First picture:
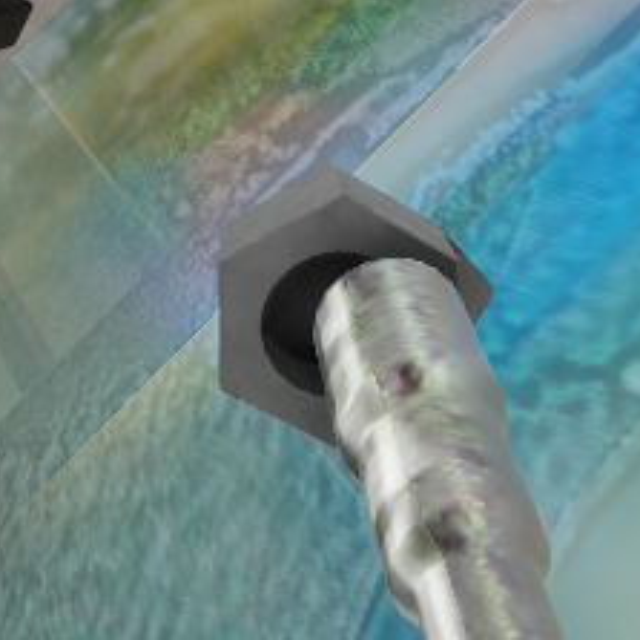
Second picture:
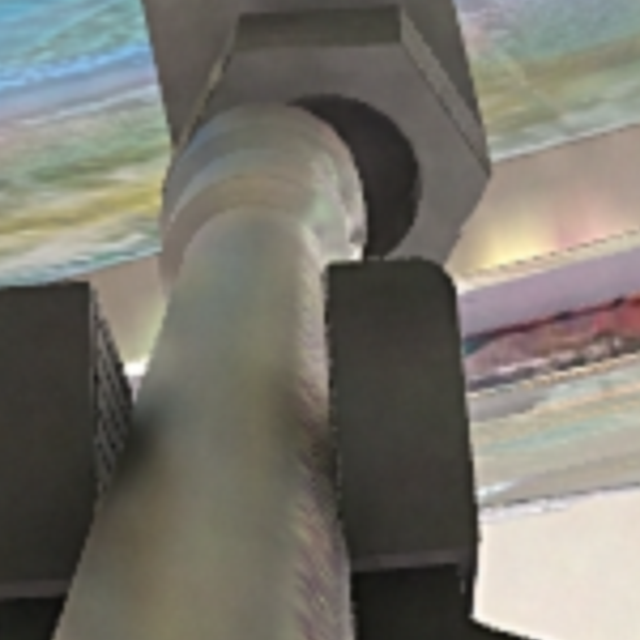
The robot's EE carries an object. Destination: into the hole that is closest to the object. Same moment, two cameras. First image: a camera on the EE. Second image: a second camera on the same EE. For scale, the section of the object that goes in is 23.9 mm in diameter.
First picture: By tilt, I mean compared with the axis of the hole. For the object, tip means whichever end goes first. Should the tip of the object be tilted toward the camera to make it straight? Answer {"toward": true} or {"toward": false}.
{"toward": false}
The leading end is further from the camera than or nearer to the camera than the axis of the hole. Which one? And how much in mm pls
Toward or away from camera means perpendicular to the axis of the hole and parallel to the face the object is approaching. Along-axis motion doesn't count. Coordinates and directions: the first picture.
0 mm
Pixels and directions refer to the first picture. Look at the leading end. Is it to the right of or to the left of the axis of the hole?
right
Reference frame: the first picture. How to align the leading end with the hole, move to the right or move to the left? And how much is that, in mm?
8 mm left
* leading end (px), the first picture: (388, 323)
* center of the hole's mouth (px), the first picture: (339, 325)
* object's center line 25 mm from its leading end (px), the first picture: (418, 415)
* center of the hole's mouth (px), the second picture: (326, 187)
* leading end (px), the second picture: (266, 193)
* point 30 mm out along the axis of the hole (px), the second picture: (321, 267)
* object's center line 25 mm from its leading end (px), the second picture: (263, 225)
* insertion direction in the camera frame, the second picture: [-0.01, -0.35, 0.93]
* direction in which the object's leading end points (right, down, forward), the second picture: [-0.04, -0.19, 0.98]
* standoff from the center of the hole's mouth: 6 mm
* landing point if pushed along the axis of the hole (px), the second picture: (268, 180)
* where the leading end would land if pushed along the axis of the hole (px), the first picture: (383, 311)
